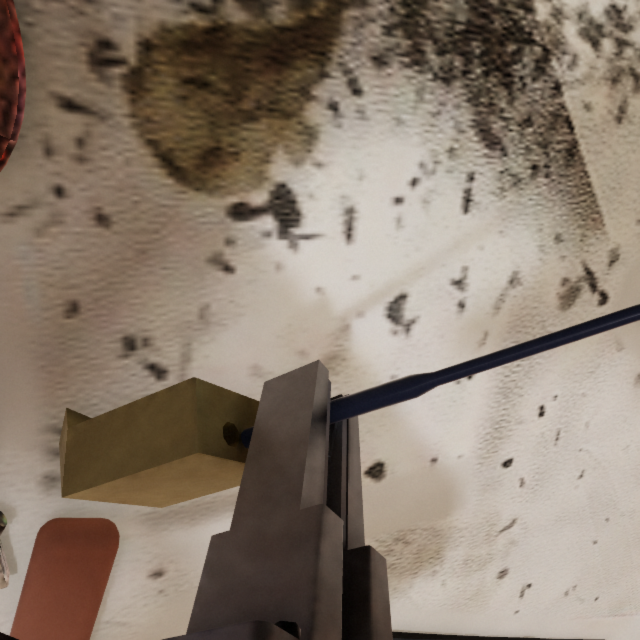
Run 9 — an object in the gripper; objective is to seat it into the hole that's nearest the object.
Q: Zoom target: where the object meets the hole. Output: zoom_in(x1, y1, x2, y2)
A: zoom_in(200, 410, 300, 510)
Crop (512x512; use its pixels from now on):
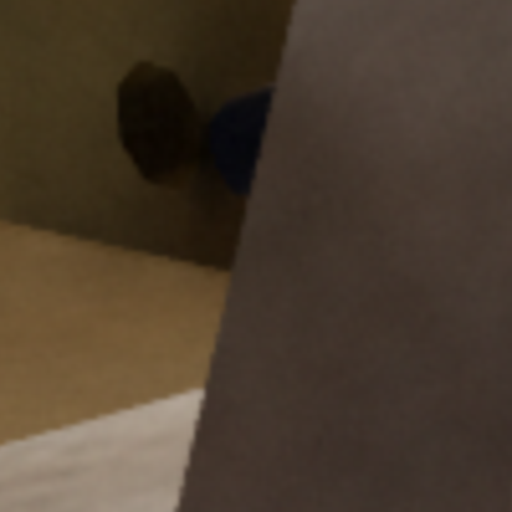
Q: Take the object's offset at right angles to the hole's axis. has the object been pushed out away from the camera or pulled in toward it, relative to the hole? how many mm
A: pushed out away from the camera, 4.9 mm
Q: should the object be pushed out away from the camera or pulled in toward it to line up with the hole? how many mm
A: pulled in toward the camera, 4.9 mm
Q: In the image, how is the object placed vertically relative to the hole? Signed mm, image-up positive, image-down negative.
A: -2.4 mm
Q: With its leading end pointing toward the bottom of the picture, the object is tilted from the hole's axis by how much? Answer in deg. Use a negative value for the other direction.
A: -0.2
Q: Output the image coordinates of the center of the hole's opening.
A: (159,124)
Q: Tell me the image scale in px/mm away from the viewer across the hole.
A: 12.8
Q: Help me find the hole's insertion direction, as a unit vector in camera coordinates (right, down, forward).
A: [-0.84, 0.35, 0.41]
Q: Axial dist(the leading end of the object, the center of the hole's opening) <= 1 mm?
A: yes
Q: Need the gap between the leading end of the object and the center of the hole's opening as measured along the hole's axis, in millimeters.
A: 0.7 mm
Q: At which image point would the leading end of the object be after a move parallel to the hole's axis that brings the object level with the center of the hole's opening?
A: (230,153)
